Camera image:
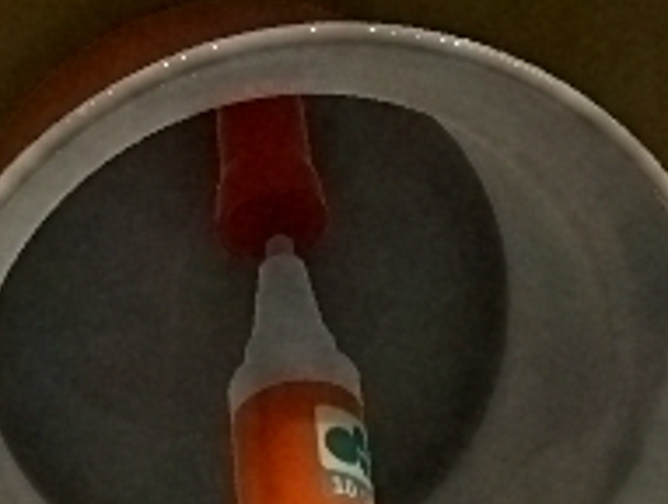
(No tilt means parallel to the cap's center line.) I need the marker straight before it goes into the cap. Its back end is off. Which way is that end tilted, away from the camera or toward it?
Toward the camera.
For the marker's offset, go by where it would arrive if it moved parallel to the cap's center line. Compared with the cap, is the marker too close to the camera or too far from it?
Too close
